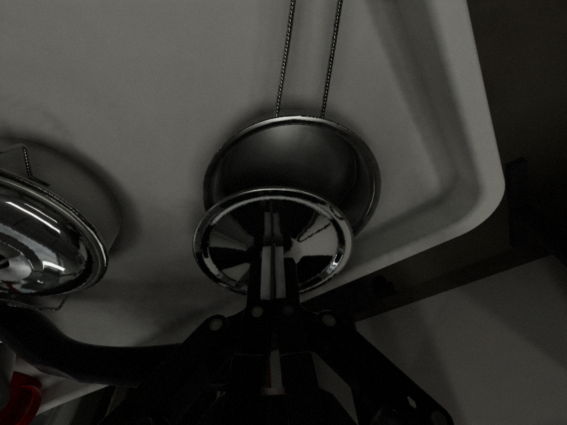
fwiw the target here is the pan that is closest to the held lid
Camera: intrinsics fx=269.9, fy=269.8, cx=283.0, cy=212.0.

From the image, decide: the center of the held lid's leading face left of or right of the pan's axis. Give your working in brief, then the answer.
Leading end at (273, 249), pan at (292, 203)
Gap along the axis ≈ 1.9 mm
Pushed straight on, it lands at (273, 247)
Its miss has a component of 21.8 px left
Scale that way ≈ 1.67 px/mm
Offset = 21.8 / 1.67 = 13.1 mm
=> Left

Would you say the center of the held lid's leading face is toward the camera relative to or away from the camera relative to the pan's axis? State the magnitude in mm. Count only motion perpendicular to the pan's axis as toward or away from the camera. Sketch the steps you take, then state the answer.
Leading end at (273, 249), pan at (292, 203)
Gap along the axis ≈ 1.9 mm
Pushed straight on, it lands at (273, 247)
Its miss has a component of 42.3 px away from the camera
Scale that way ≈ 1.24 px/mm
Offset = 42.3 / 1.24 = 34.1 mm
=> 34.1 mm away

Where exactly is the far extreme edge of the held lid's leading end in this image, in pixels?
(278, 294)

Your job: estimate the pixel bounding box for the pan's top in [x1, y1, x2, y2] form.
[201, 115, 381, 261]

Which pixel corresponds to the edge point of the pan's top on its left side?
(204, 209)
